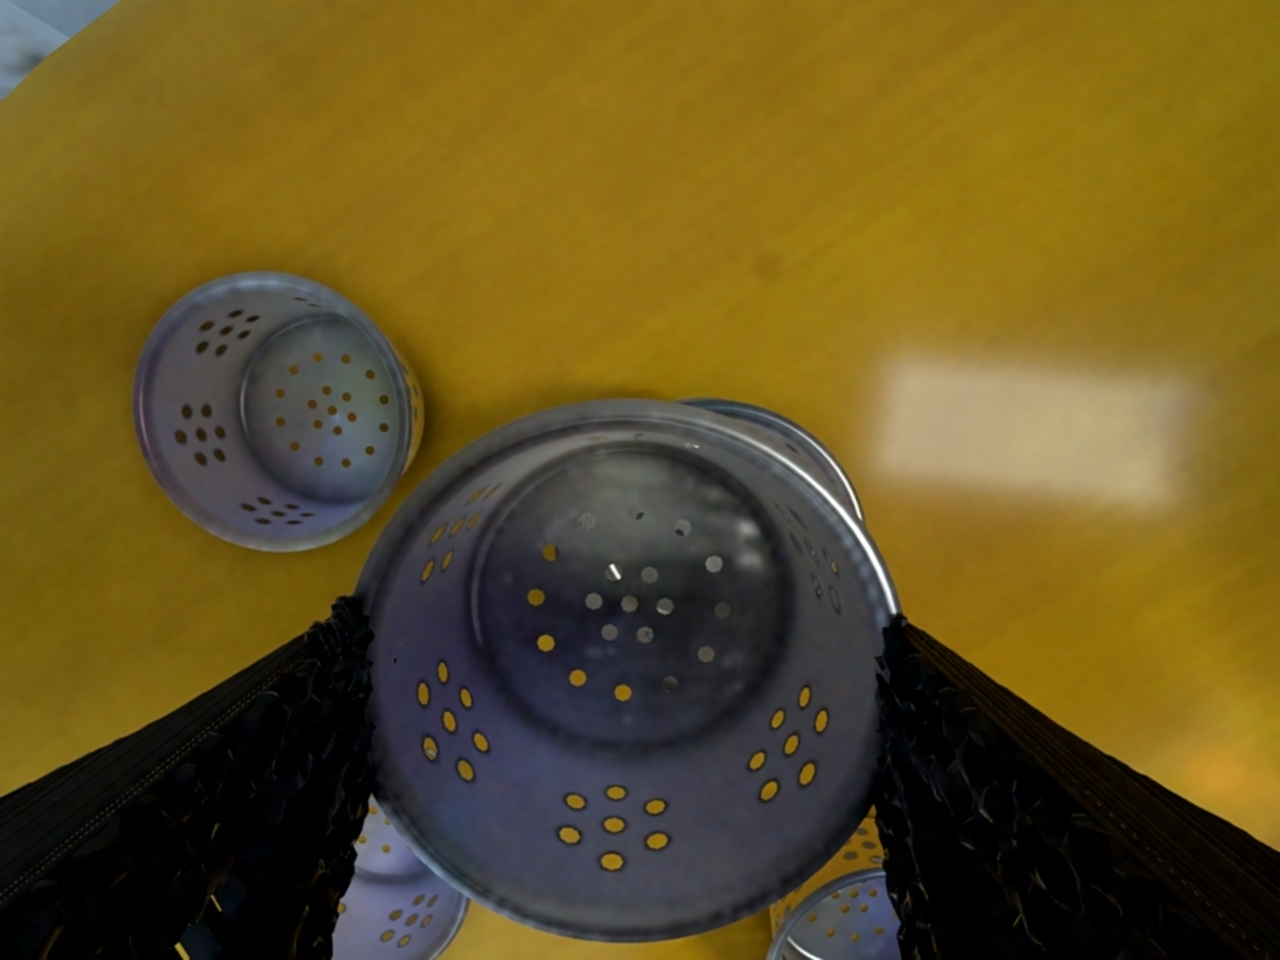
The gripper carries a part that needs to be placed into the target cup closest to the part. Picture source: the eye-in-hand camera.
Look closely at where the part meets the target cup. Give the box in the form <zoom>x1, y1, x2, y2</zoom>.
<zoom>260, 80, 1020, 840</zoom>
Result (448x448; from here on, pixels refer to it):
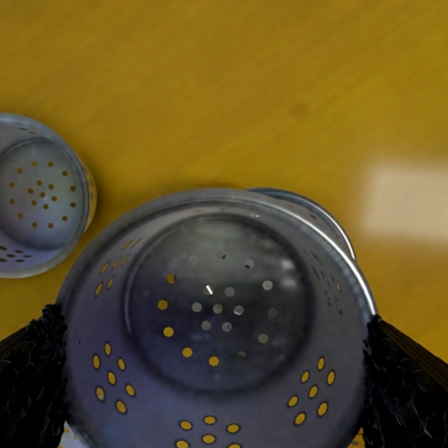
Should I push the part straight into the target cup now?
Not yet. Move the part 18 mm to the right. Then push it straight in.
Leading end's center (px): [217, 308]
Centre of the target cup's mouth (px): [265, 282]
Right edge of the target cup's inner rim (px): [351, 282]
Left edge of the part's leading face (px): [122, 308]
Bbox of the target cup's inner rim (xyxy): [181, 198, 350, 362]
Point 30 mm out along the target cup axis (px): [274, 305]
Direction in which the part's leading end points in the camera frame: [0.00, -0.12, 0.99]
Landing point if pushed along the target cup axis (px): [220, 279]
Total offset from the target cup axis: 18 mm
